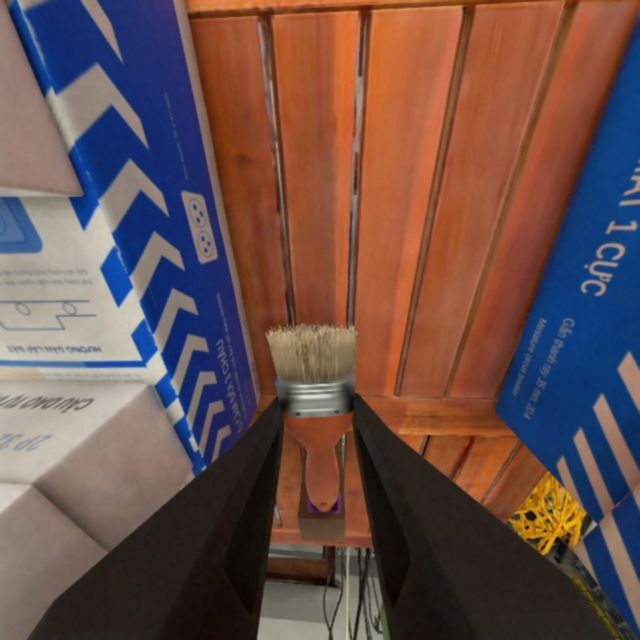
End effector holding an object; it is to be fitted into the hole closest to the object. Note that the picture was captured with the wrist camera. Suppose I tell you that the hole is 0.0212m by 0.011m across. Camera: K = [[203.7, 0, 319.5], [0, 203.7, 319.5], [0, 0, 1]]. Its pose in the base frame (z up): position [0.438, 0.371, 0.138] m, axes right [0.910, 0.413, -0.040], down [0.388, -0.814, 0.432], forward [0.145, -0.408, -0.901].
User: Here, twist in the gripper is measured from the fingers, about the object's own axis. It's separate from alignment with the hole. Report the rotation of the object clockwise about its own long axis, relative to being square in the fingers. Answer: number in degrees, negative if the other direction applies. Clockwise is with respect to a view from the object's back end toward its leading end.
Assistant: 0

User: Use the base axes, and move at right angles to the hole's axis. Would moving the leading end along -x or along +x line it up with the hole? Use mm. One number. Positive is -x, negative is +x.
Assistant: 0.2

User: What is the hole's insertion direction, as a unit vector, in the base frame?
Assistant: [0.45, -0.89, 0.00]

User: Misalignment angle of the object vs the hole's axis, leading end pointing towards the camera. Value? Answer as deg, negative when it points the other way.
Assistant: -4

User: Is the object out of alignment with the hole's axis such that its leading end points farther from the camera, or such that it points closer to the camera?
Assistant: farther

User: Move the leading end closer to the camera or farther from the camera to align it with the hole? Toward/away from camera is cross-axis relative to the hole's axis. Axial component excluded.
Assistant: farther

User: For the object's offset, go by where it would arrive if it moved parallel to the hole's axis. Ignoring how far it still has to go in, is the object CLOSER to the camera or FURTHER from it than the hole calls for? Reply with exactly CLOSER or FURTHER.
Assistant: CLOSER

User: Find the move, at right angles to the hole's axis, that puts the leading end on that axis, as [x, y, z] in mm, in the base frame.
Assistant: [-0.2, -0.1, -3.1]
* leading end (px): [324, 505]
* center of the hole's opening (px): [324, 501]
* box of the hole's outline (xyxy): [310, 493, 338, 511]
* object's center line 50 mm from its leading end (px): [322, 473]
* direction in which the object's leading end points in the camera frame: [0.04, 0.87, 0.49]
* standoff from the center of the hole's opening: 1.6 mm
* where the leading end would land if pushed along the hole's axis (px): [324, 506]
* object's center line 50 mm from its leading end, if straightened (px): [322, 467]
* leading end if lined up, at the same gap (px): [324, 500]
